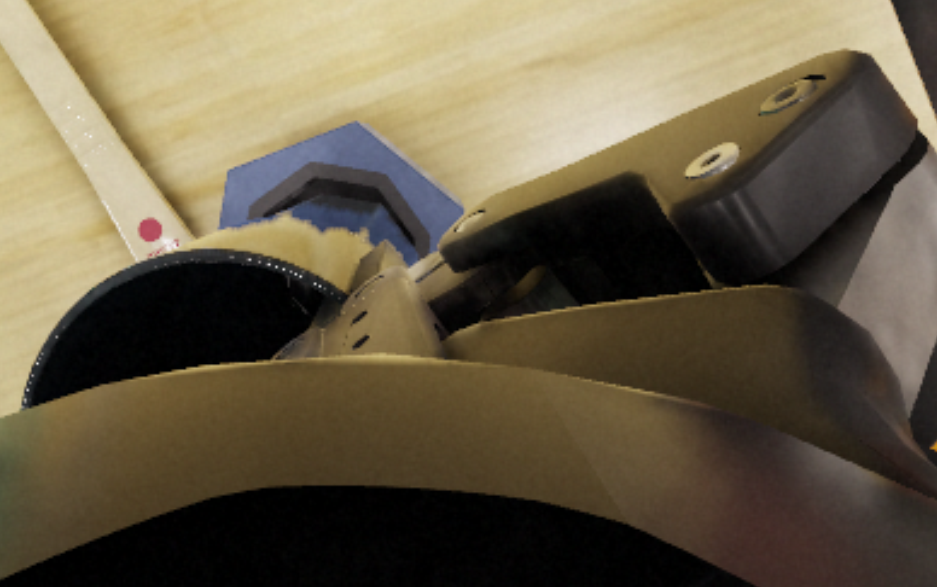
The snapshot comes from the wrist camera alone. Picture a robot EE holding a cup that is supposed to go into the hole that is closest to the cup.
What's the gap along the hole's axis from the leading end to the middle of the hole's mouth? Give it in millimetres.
Unclear from nearly end-on: roughly 13 to 43 mm. A side view would settle it.
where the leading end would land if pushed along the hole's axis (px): [349, 259]
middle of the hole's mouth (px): [333, 258]
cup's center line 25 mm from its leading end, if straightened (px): [331, 283]
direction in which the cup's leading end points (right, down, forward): [0.12, -0.09, 0.99]
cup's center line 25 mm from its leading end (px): [328, 290]
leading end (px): [341, 269]

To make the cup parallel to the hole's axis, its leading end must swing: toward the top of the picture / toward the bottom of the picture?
down

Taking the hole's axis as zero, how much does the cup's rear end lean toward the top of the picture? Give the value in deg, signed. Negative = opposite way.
-5
